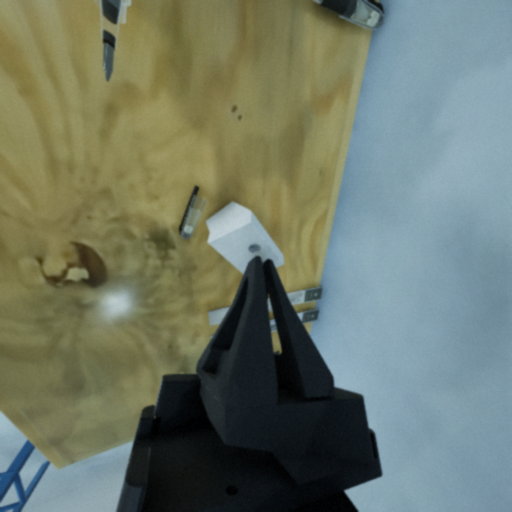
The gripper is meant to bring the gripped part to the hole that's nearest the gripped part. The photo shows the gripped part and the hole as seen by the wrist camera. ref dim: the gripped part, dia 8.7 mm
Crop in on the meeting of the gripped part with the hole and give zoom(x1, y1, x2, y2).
zoom(220, 210, 320, 310)
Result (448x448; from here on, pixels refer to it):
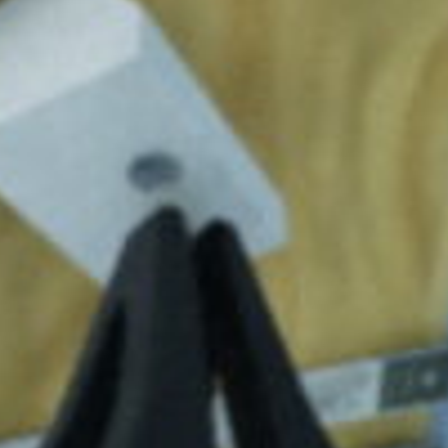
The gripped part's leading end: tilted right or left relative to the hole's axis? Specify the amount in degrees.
Unclear from this view: somewhere between 33 degrees left and 3 degrees left. A closer look or another angle would help.
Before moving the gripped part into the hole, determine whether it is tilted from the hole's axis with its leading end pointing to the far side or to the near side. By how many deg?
Hard to tell from this view: somewhere between 1 degree to the far side and 31 degrees to the far side. I'd look again from closer, or from another side.
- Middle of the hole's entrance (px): (156, 174)
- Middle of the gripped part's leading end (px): (168, 204)
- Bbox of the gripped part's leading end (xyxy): [143, 182, 193, 224]
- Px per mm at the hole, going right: 5.6
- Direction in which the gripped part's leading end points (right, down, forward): [-0.13, -0.57, 0.81]
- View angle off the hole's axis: 47 degrees
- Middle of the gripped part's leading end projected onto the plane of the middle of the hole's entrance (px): (168, 173)
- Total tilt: 16 degrees
